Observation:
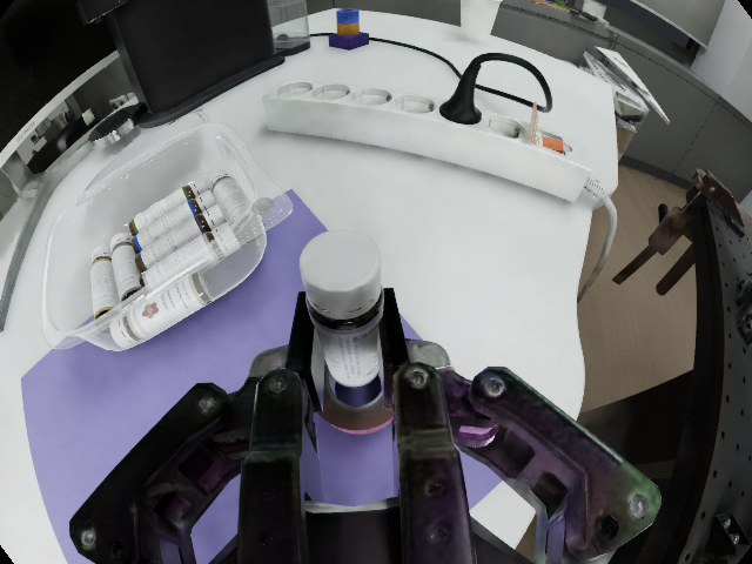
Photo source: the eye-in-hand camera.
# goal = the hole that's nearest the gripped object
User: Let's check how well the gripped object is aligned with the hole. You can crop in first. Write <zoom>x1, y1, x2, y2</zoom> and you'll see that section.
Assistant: <zoom>240, 270, 460, 490</zoom>
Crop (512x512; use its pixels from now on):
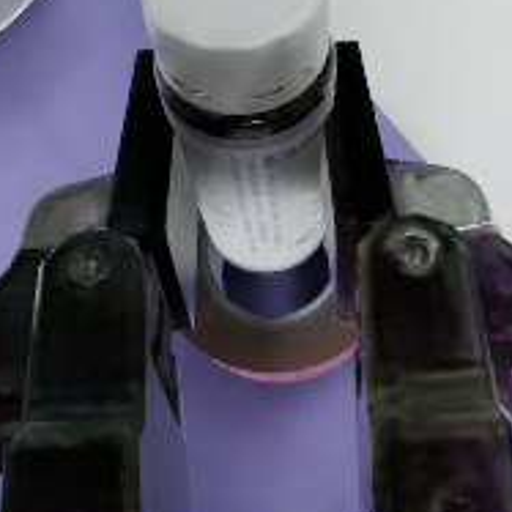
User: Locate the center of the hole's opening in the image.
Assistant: x=273, y=252
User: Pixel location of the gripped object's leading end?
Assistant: x=267, y=221
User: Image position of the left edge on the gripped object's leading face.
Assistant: x=209, y=220
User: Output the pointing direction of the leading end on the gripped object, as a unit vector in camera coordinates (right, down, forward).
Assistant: [-0.01, 0.58, 0.81]
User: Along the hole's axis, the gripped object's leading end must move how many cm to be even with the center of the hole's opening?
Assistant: Hard to tell from nearly end-on: about 0.5 to 2.2 cm. A side view would settle it.
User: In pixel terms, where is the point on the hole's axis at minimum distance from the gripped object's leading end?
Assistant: x=271, y=242
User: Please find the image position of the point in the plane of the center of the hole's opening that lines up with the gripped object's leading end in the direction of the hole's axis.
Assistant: x=270, y=232
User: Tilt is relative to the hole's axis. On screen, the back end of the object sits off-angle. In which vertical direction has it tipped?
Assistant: Up
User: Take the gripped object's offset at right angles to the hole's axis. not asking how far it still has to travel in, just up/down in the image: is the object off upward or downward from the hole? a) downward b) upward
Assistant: b
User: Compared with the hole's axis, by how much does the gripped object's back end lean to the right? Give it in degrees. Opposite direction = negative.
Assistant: 0.0
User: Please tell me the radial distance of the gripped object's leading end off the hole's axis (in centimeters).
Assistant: 0.4
